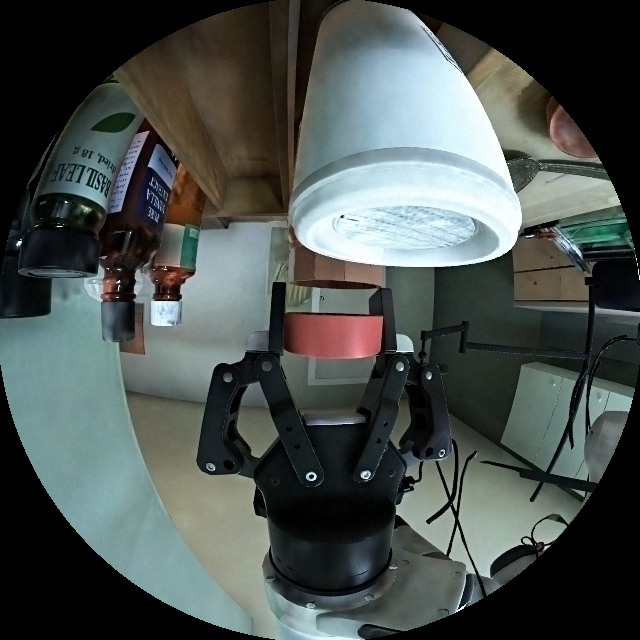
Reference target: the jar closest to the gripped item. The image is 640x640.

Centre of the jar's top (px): (334, 285)
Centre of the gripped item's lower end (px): (332, 313)
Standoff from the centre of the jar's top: 15 mm
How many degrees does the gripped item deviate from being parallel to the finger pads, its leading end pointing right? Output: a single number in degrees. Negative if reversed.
-1
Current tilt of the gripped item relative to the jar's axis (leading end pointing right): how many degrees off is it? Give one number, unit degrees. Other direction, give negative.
-1
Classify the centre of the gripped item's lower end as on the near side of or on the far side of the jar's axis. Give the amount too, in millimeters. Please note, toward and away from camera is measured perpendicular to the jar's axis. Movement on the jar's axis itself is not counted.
Unclear from this view: somewhere between 7 mm to the near side and 17 mm to the far side. I'd look again from closer, or from another side.
